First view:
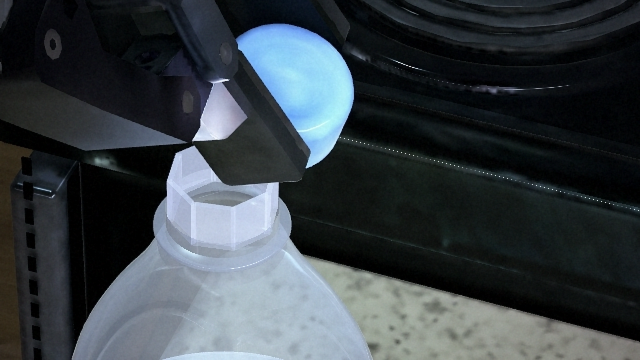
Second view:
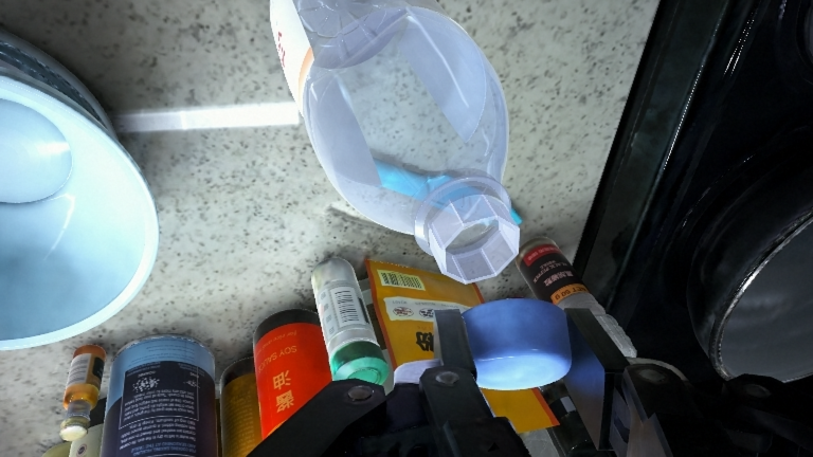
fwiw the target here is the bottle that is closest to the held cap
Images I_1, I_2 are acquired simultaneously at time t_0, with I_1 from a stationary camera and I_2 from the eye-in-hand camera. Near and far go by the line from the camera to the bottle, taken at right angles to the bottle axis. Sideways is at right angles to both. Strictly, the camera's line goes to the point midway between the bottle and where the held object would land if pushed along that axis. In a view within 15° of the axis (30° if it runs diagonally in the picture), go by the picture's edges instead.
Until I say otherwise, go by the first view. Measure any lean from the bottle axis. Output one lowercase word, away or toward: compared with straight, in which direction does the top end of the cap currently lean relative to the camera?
toward

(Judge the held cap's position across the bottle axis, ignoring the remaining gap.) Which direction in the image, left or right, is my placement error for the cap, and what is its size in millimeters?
Right, 12 mm

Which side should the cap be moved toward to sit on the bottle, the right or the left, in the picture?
left

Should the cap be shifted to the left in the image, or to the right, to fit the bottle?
It should be shifted to the left.

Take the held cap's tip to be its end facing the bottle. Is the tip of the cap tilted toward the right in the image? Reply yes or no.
no

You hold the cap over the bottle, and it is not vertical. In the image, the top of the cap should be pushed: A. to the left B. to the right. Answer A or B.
A

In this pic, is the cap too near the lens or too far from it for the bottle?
Too near
